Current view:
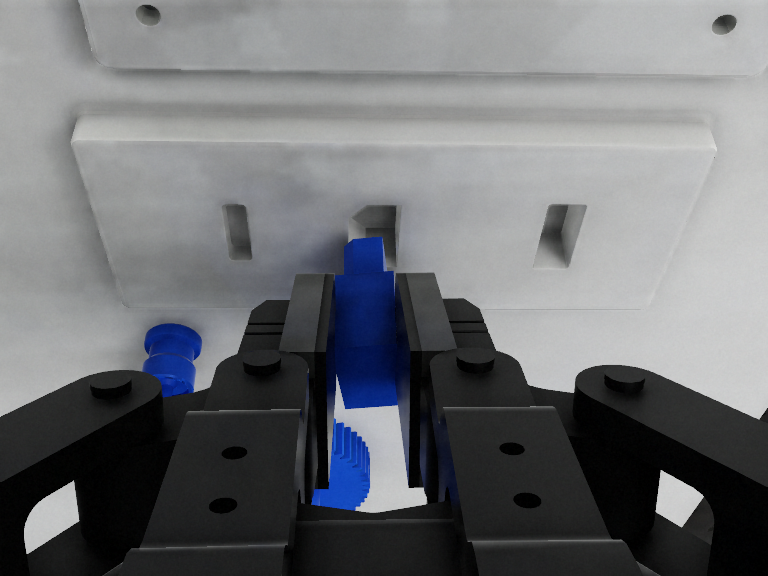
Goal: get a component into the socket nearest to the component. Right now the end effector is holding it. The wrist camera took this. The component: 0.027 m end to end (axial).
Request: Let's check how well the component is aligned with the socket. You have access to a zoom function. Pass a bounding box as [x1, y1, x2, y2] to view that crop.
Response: [210, 190, 520, 500]
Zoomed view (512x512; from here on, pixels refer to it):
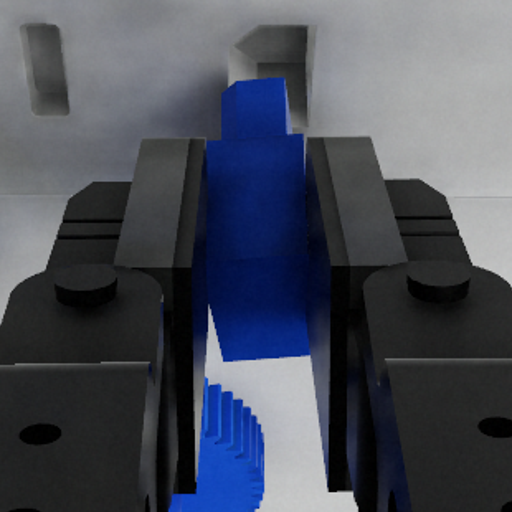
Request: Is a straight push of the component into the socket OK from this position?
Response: No. Shift the component 1.5 mm to the right and 3.7 mm toward the viewer. Then guide it straight in.
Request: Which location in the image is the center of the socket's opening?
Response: (271, 78)
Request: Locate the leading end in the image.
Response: (259, 123)
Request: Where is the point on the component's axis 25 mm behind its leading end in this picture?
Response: (263, 297)
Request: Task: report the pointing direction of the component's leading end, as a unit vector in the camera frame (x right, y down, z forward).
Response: [-0.03, -0.79, 0.61]
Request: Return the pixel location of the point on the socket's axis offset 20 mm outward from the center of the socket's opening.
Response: (273, 212)
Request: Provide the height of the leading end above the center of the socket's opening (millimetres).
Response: 4.0 mm
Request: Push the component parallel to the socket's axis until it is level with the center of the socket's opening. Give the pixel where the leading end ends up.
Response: (259, 98)
